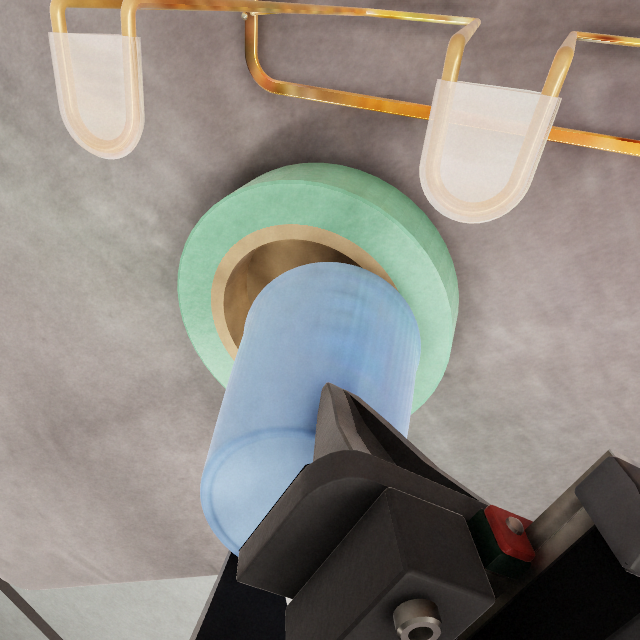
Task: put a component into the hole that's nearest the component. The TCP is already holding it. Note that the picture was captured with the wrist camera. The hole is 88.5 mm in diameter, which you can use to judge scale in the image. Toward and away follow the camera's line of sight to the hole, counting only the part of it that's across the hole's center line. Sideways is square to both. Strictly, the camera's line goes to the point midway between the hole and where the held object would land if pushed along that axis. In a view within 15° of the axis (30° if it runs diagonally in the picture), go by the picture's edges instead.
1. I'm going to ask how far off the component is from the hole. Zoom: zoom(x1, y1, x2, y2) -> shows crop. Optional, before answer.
zoom(90, 200, 470, 580)
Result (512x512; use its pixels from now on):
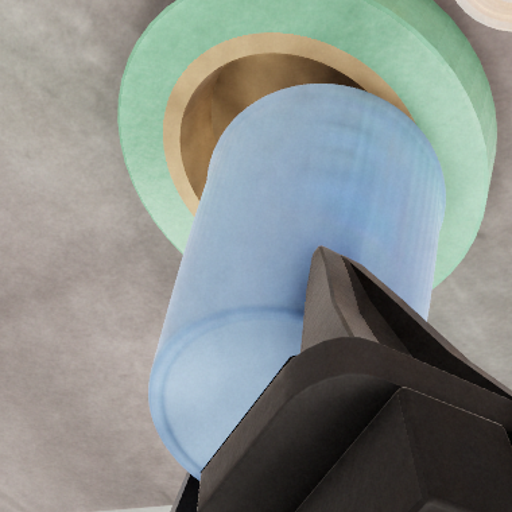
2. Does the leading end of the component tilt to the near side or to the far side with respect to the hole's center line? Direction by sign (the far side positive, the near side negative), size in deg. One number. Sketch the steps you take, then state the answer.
Leading end at [324, 197]
50 mm back along its center line: [307, 273]
If it were straight, that would be at [274, 286]
The difference has a component of 24.8 px to the near side
At about 2.54 px/mm, that's 24.8 / 2.54 = 9.8 mm
Its back end leans asin(9.8 / 50) = 11° that way, so its leading end points to the far side
Answer: 11
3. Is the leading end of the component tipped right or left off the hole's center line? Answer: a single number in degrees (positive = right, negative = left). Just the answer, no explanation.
-7
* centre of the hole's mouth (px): [289, 167]
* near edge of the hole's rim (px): [344, 74]
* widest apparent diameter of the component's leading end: 239 px
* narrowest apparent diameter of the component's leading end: 213 px
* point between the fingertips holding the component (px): [273, 351]
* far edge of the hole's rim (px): [244, 244]
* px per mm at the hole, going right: 2.7
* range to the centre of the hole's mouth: 25.7 cm
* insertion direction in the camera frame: [0.31, -0.48, 0.82]
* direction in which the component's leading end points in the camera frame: [0.12, -0.39, 0.91]
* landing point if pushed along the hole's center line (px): [332, 183]
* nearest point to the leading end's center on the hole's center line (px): [280, 181]
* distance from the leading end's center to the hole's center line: 16.9 mm
